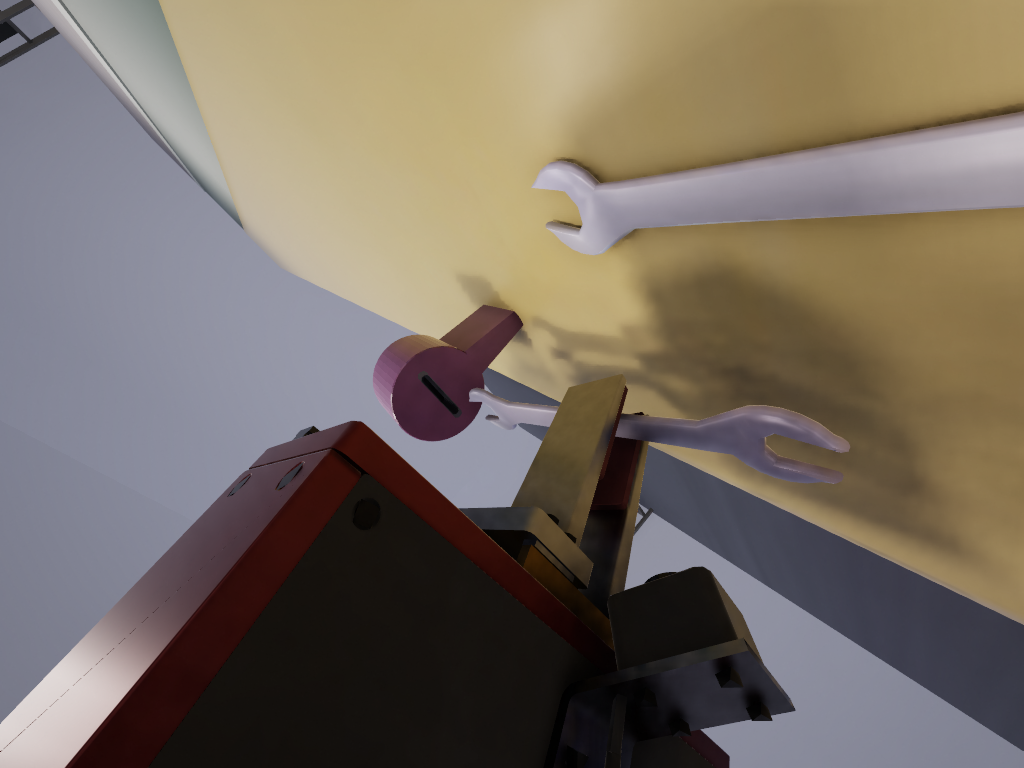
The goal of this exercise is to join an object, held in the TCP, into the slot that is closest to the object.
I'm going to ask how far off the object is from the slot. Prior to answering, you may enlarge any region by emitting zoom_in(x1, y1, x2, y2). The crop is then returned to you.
zoom_in(400, 340, 610, 550)
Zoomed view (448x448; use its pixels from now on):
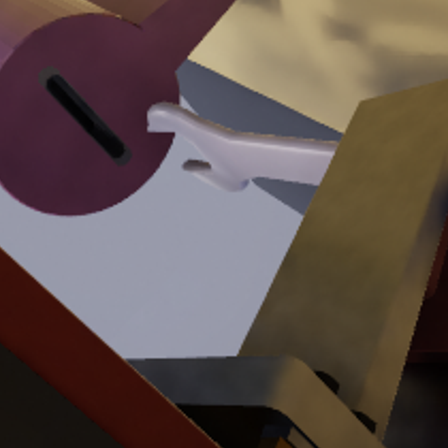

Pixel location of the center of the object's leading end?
(166, 144)

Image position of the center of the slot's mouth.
(87, 118)

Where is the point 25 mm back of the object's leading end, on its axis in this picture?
(217, 151)

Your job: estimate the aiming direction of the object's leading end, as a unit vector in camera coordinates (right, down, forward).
[-0.57, -0.02, 0.82]

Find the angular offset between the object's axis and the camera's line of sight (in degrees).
30

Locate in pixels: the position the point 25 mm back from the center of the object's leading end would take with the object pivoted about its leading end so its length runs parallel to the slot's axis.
(212, 175)

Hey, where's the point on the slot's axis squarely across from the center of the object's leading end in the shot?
(109, 134)

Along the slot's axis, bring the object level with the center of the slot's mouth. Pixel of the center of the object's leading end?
(142, 128)

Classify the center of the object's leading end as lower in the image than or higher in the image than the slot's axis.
Lower

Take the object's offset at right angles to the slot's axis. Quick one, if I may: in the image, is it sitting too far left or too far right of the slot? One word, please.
right

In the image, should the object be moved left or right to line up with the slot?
Left

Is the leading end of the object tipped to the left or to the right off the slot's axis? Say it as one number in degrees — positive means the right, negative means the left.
-4

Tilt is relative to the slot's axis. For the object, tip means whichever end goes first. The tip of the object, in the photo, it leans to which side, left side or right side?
left

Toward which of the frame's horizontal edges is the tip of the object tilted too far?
Toward the bottom edge
